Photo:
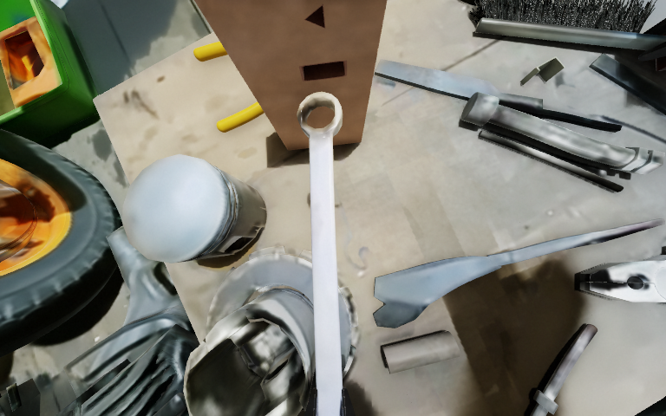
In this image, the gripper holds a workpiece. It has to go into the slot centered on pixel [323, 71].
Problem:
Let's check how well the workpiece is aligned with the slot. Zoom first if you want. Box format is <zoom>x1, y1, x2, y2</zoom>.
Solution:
<zoom>140, 0, 450, 310</zoom>
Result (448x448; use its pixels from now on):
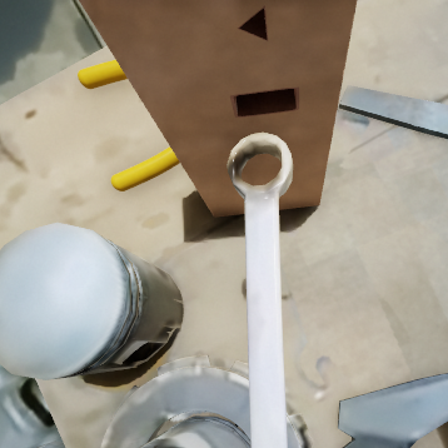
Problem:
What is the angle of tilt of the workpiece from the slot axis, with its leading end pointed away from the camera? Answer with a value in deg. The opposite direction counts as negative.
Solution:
-3
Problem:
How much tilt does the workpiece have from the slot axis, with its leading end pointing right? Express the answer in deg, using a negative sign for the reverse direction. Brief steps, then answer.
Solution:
Leading end at x=260, y=139
50 mm back along its center line: x=265, y=330
If it were straight, that would be at x=279, y=329
The difference has a component of 13.7 px left
At about 4.12 px/mm, that's 13.7 / 4.12 = 3.3 mm
Its back end leans asin(3.3 / 50) = 4° that way, so its leading end points right
So: 4
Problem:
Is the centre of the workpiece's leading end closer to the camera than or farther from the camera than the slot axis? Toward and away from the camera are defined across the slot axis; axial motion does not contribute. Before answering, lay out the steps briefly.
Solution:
Leading end at x=260, y=139, slot at x=265, y=103
Gap along the axis ≈ 22.5 mm
Pushed straight in, it lands at x=253, y=64
Its miss has a component of 39.3 px closer to the camera
Scale that way ≈ 2.87 px/mm
Offset = 39.3 / 2.87 = 13.7 mm
So: Closer
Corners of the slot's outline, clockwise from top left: x=232, y=95, x=296, y=87, x=296, y=109, x=238, y=117
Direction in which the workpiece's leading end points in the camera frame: [-0.03, -1.00, 0.09]
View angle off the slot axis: 48 deg
